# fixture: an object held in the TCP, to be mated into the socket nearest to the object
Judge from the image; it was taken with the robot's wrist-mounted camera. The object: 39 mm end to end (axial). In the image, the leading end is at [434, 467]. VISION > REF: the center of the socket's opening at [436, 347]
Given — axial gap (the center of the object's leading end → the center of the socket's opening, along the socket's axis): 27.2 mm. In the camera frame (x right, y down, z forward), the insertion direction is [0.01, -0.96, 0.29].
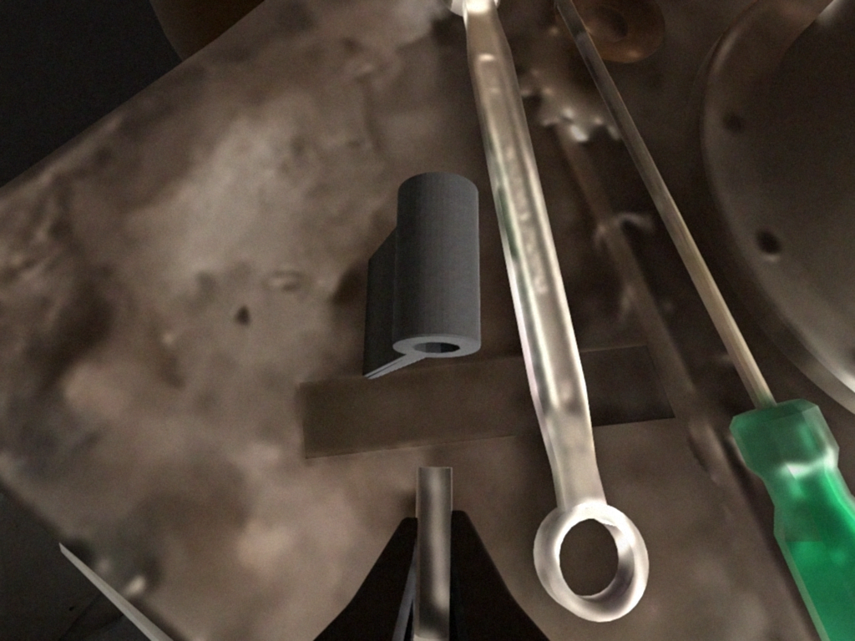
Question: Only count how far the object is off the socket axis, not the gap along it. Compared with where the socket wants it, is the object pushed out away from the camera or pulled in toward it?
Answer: Pushed out

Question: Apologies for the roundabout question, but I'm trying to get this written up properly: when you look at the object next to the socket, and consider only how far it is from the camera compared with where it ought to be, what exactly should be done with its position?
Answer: Move it closer to the camera
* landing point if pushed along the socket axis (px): [435, 349]
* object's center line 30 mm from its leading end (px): [433, 616]
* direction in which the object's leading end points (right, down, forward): [0.01, -0.96, 0.26]
